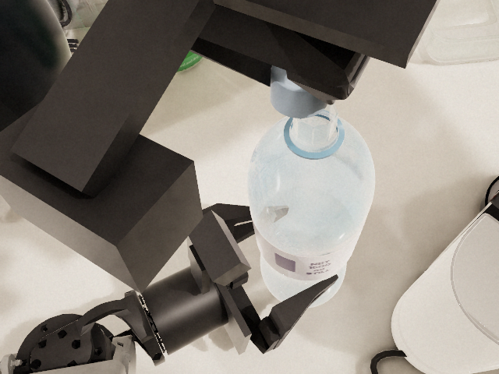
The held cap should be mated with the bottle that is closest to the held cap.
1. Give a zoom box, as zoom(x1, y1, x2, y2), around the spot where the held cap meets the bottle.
zoom(240, 20, 370, 150)
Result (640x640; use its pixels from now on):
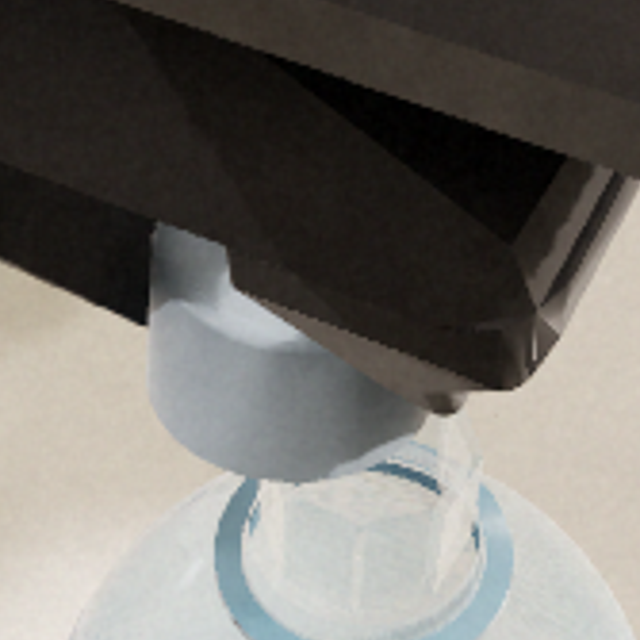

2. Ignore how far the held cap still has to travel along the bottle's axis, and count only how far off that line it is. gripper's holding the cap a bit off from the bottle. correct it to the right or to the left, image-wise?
to the right

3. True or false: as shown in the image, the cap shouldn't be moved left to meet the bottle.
True

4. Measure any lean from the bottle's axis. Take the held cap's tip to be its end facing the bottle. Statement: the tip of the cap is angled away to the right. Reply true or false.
false

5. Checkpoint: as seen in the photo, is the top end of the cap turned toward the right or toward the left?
right

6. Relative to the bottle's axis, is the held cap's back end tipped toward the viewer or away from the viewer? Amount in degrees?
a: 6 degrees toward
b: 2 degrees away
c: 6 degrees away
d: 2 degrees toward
c

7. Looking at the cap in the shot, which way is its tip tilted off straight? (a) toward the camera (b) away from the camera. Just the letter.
a

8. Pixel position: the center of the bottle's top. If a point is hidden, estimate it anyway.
[371, 446]

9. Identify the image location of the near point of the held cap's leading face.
[283, 482]

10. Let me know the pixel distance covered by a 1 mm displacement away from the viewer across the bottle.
7.8

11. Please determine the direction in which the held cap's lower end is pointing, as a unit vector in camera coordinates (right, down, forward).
[0.03, 0.55, 0.83]

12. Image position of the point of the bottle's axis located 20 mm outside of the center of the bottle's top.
[382, 314]

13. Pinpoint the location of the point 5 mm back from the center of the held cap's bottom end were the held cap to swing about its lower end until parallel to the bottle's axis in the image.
[291, 341]

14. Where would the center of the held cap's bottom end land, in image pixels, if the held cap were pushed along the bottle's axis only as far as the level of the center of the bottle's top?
[288, 445]

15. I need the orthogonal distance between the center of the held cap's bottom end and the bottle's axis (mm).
8 mm
